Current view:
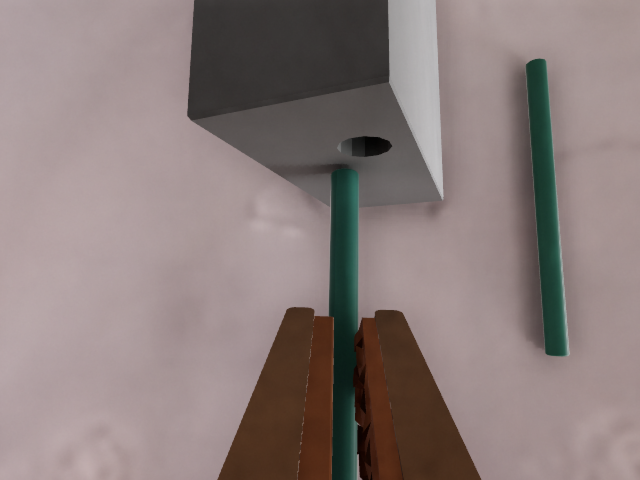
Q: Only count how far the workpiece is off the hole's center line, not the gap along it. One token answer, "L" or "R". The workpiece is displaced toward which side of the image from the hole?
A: L

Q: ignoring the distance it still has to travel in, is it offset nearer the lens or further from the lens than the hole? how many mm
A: further from the lens, 9.4 mm

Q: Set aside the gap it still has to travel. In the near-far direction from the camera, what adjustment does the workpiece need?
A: Move it nearer the camera.

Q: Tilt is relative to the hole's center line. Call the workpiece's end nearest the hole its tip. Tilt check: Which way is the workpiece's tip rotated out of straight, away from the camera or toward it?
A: The tip is rotated 4° away from the camera.

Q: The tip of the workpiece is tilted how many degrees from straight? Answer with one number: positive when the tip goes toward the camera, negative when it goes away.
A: -4°
